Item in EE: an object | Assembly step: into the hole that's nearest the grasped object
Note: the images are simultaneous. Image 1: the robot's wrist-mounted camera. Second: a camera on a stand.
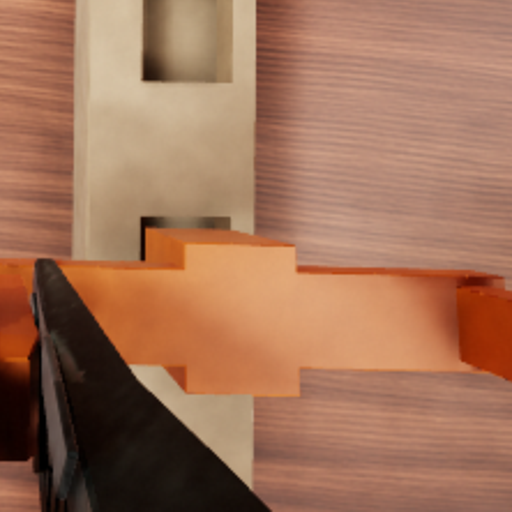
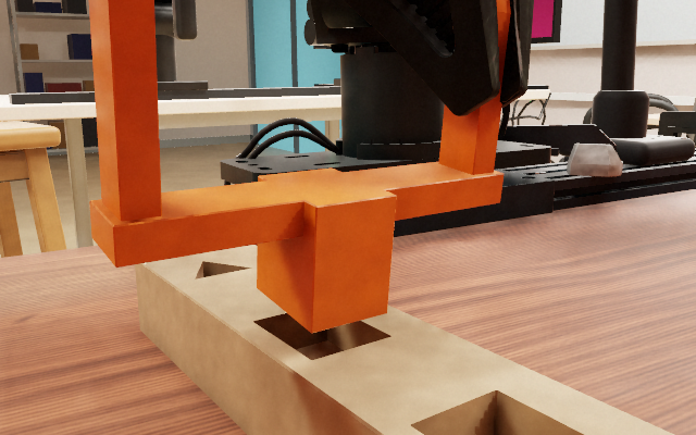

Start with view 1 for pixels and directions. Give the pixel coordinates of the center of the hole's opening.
(185, 274)

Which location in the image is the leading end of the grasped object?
(190, 287)

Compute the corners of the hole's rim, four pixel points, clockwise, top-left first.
(140, 216), (231, 216), (230, 332), (138, 332)

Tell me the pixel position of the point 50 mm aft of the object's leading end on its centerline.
(292, 348)

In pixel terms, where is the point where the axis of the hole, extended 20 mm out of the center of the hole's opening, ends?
(213, 300)

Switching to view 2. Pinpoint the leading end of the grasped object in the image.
(320, 300)

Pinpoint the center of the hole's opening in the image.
(320, 328)

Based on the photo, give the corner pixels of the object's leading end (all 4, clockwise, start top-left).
(256, 288), (327, 273), (387, 313), (311, 334)

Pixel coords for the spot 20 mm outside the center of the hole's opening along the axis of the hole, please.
(318, 252)

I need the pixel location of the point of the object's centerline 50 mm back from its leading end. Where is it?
(328, 103)

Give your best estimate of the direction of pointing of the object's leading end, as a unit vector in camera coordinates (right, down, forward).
[-0.05, 0.95, 0.31]

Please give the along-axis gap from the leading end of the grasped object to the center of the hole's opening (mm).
6.8 mm

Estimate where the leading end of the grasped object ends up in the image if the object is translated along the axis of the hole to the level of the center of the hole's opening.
(320, 326)

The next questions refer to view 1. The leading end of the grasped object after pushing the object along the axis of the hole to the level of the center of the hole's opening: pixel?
(181, 279)

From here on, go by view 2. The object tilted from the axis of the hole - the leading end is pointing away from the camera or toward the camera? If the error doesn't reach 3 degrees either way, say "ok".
away

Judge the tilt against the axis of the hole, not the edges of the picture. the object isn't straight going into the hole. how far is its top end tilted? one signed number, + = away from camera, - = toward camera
-6°

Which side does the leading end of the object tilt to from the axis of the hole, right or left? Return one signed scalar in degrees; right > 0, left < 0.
-3

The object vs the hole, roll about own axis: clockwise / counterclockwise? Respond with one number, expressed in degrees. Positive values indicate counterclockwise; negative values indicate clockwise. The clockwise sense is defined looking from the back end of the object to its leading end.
-1

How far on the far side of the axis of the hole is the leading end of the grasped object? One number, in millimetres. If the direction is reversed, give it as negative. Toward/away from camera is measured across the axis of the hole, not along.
1.6

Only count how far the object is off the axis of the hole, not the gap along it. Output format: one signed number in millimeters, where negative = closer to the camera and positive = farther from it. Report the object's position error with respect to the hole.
1.6

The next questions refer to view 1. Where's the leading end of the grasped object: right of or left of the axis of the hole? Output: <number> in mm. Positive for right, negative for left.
-1.0

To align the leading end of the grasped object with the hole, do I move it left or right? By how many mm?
right, 1.0 mm
